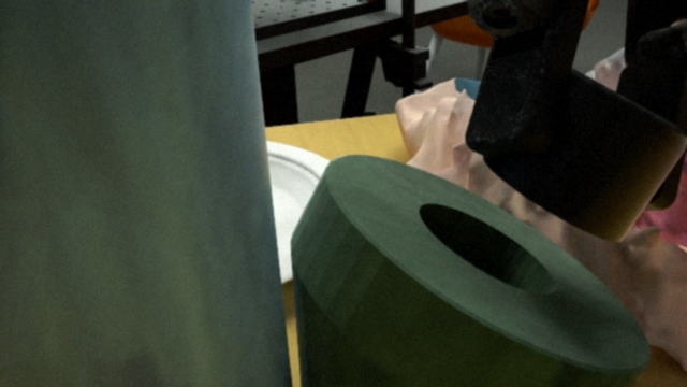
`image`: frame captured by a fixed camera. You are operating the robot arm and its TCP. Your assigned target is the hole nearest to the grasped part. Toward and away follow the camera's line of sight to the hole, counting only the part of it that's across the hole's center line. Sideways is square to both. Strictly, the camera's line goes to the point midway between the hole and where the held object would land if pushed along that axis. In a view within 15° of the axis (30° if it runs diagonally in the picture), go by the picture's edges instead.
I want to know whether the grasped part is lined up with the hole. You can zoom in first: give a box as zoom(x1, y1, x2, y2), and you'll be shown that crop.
zoom(270, 37, 620, 387)
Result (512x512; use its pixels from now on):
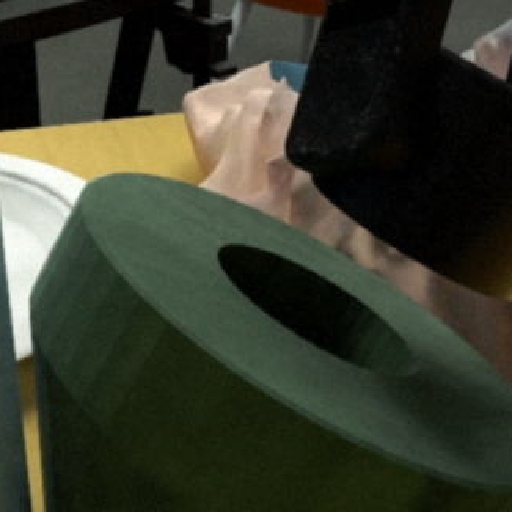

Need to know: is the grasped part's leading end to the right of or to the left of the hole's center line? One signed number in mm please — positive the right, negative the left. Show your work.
Leading end at x=410, y=234, hole at x=316, y=306
Gap along the axis ≈ 18.8 mm
Pushed straight in, it lands at x=350, y=327
Its miss has a component of 39.6 px to the right
Scale that way ≈ 6.05 px/mm
Offset = 39.6 / 6.05 = 6.5 mm
Final answer: +6.5

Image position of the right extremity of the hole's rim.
x=417, y=368

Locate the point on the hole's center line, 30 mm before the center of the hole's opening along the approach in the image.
x=411, y=154

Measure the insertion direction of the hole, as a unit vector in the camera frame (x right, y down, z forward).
[-0.45, 0.84, 0.32]

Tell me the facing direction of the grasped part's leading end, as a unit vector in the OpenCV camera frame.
[-0.47, 0.83, 0.31]

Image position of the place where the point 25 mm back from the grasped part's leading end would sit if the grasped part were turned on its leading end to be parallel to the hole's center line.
x=497, y=99
